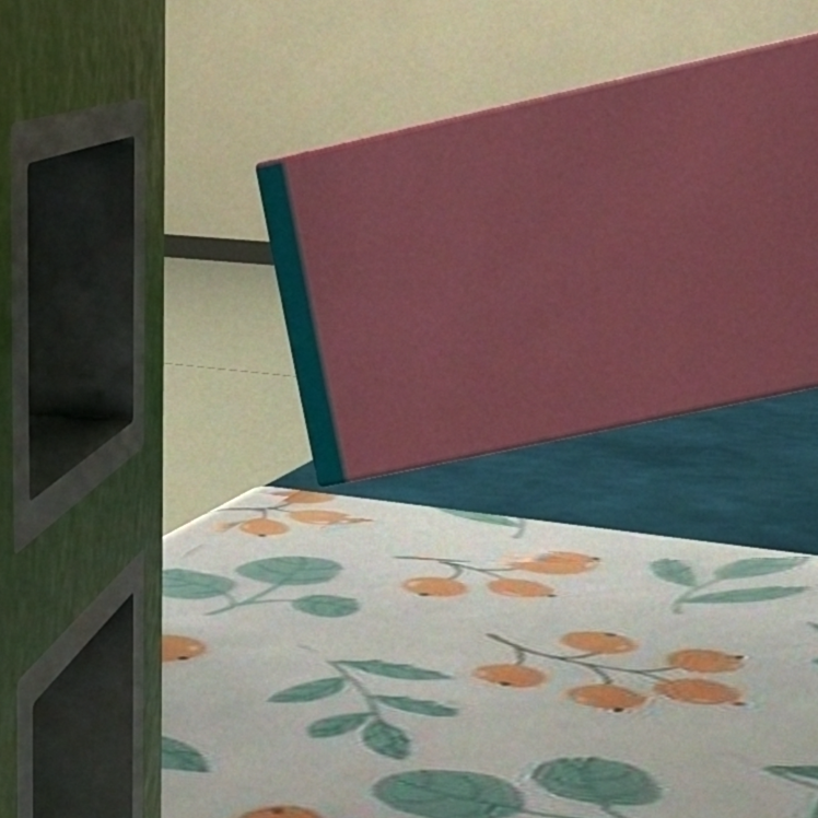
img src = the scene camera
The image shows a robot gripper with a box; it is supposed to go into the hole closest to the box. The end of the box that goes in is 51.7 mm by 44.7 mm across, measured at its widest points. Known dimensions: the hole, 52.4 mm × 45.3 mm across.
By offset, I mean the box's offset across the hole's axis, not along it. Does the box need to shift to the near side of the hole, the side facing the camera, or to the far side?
near

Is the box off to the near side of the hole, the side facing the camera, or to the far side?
far

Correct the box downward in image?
No

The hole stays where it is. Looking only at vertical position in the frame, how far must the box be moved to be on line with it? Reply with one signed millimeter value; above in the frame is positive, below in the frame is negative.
+1 mm

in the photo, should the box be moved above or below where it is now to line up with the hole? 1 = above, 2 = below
1

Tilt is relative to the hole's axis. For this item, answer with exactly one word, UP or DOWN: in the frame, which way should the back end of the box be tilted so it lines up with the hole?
DOWN
